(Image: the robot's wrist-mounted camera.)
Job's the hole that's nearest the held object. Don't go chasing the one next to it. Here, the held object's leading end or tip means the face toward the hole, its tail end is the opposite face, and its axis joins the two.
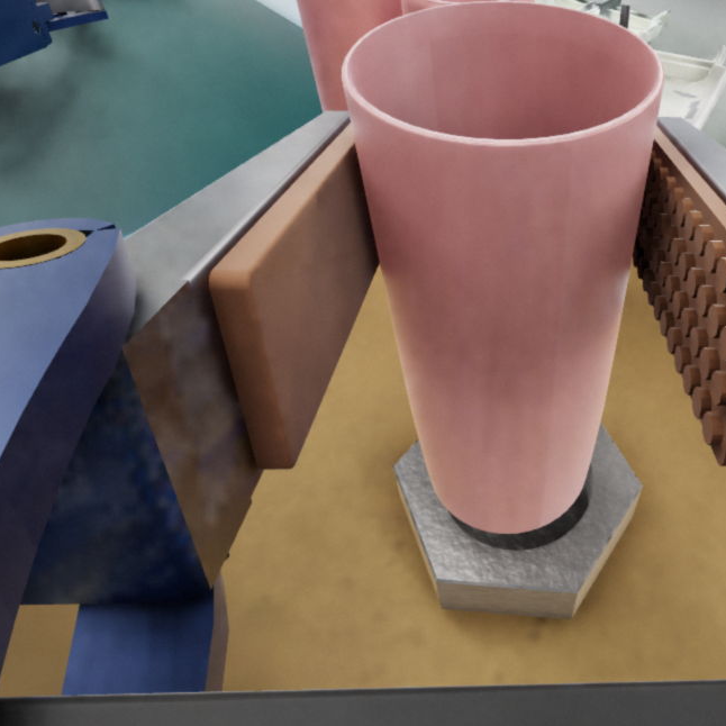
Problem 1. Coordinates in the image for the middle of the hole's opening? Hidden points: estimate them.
(517, 475)
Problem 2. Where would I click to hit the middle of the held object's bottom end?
(508, 460)
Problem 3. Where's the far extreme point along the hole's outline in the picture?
(518, 411)
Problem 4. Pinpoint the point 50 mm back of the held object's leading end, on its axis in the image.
(507, 305)
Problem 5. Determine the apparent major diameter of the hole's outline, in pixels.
153 px
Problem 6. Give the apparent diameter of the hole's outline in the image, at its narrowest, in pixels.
138 px
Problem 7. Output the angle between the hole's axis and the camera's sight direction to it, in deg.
28°
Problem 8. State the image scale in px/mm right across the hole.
4.0
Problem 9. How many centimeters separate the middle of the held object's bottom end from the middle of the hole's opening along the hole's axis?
1.4 cm
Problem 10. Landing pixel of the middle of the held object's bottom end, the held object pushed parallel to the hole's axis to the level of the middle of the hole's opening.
(508, 488)
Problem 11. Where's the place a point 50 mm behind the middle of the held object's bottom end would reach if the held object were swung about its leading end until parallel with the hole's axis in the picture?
(509, 309)
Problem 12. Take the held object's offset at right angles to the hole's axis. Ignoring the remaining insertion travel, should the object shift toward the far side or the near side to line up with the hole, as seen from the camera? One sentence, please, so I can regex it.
It should shift toward the far side.
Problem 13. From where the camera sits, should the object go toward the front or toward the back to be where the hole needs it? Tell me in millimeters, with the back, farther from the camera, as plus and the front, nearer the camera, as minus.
+4 mm
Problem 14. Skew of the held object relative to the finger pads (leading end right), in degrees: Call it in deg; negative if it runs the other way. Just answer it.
+1
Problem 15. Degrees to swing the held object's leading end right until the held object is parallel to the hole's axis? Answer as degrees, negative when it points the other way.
-1
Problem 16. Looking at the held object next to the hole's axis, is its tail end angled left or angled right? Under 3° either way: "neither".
neither
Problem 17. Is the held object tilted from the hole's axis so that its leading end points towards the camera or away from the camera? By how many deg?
towards, 1°
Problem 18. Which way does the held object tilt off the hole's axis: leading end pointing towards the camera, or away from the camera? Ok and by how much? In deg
towards, 1°
